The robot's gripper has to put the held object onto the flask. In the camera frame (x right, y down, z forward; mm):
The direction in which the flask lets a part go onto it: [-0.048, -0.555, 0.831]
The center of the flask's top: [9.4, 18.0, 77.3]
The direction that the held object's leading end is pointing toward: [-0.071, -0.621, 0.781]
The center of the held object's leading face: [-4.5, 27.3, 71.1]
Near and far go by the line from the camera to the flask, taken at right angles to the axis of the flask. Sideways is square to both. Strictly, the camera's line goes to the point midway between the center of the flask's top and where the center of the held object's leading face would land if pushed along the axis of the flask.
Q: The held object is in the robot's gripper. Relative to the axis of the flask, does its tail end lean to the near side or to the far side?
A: far side
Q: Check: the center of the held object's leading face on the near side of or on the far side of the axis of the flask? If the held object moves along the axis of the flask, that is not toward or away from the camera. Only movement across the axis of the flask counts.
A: far side
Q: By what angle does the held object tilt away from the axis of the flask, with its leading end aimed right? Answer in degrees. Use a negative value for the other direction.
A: -1
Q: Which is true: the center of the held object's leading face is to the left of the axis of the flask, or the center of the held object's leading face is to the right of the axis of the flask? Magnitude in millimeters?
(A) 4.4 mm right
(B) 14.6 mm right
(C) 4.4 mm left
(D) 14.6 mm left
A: D
